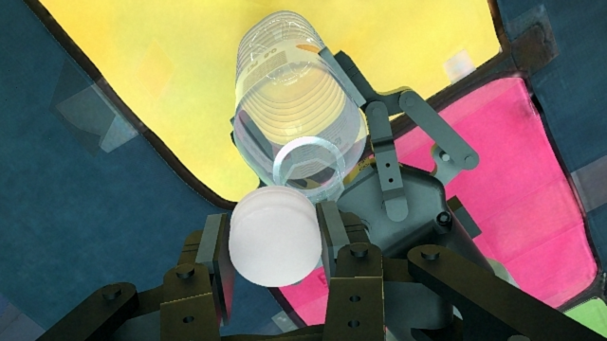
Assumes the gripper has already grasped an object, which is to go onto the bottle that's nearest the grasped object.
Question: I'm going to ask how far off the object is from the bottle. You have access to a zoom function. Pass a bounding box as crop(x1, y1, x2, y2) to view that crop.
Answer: crop(130, 61, 410, 341)
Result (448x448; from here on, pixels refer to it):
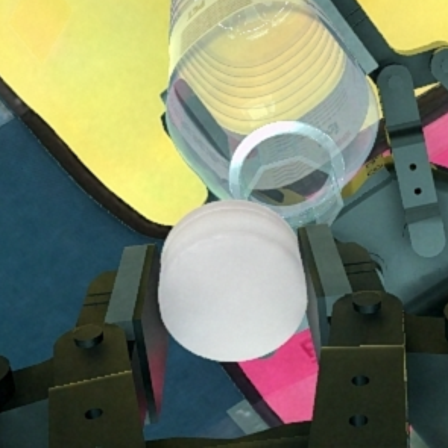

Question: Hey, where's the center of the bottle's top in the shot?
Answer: (292, 202)

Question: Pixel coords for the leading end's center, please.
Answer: (231, 262)

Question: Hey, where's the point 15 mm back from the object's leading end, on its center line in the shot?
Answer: (233, 296)

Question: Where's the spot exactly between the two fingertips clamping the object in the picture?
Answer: (232, 287)

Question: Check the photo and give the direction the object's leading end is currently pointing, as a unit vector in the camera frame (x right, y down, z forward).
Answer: [-0.07, -0.39, 0.92]

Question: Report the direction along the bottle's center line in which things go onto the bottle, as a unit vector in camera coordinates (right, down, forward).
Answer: [-0.10, -0.45, 0.89]

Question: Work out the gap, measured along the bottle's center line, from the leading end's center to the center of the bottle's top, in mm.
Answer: 26.5 mm

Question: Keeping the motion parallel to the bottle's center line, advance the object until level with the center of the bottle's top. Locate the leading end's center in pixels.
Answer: (226, 206)

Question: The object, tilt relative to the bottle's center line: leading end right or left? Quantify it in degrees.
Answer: Right, 1°

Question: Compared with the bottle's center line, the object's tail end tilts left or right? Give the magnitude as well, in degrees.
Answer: Left, 1°

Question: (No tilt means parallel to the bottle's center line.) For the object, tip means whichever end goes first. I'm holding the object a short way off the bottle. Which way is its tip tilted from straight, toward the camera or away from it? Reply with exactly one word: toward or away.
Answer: away

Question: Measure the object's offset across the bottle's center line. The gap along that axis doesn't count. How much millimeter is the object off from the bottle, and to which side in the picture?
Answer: 17.0 mm to the left

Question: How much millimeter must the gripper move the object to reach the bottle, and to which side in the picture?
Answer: 17.0 mm to the right

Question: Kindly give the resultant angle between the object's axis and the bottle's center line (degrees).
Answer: 4°
